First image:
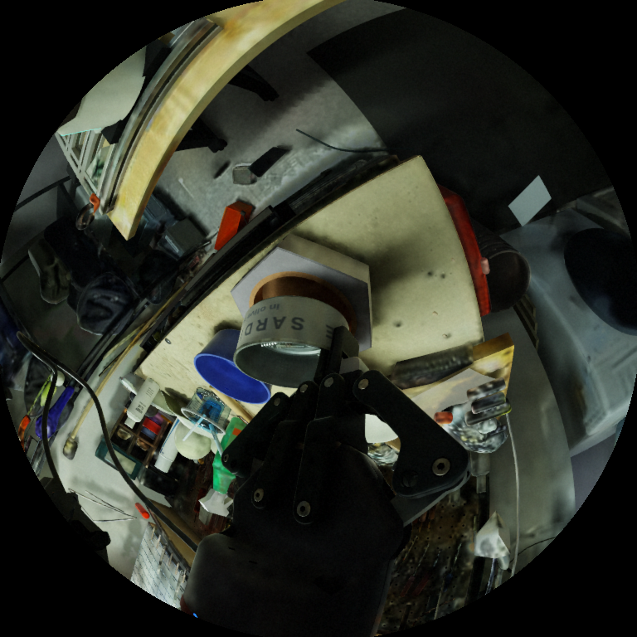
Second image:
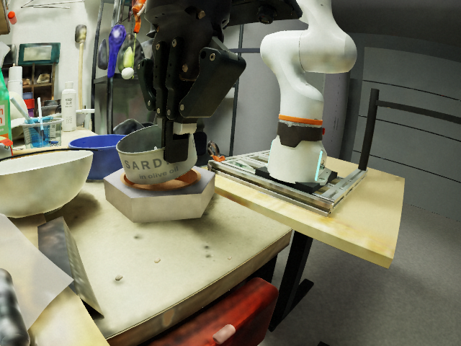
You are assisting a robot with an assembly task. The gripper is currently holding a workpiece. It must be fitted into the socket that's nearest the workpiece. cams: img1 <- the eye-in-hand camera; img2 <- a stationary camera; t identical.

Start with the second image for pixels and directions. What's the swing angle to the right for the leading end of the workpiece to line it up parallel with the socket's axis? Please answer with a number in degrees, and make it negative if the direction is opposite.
-12.8
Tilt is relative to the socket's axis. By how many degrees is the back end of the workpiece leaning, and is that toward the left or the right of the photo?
12.8°, toward the left.
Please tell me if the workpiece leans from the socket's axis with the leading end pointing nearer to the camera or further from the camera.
Further
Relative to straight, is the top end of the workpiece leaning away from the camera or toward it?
It leans 8.7 degrees toward the camera.
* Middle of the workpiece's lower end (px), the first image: (296, 328)
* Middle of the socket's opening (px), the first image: (300, 320)
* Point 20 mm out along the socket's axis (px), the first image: (293, 338)
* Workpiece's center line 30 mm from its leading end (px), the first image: (292, 364)
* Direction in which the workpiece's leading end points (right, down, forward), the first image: [0.03, -0.81, 0.58]
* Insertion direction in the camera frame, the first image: [0.21, -0.66, 0.72]
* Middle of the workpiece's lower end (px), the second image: (161, 165)
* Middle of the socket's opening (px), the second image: (160, 174)
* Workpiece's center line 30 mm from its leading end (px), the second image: (155, 140)
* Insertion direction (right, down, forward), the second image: [-0.08, 0.95, 0.31]
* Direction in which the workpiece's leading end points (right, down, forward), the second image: [0.09, 0.86, 0.49]
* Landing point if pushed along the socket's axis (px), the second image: (161, 174)
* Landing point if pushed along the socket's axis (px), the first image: (299, 319)
